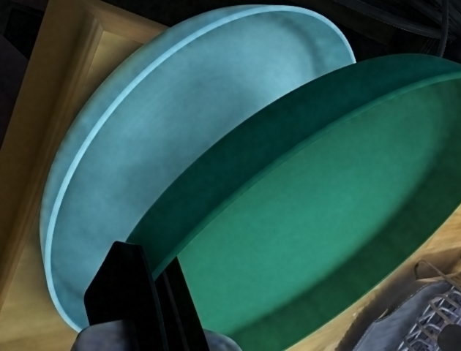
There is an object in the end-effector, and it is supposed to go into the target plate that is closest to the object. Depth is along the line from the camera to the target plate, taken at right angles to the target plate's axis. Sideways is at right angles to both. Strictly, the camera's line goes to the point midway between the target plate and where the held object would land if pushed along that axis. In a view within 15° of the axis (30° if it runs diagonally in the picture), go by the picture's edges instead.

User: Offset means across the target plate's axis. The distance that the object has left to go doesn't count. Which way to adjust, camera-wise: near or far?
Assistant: Far.
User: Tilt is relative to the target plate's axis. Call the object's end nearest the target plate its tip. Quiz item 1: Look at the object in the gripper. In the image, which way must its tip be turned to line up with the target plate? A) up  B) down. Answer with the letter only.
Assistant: B
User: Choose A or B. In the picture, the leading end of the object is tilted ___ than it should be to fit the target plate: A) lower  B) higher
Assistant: B
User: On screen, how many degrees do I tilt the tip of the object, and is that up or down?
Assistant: 12.0°, down
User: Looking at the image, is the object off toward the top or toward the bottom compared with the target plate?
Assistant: It's off toward the top of the image.
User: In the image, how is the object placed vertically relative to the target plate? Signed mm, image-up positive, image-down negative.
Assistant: +7.9 mm
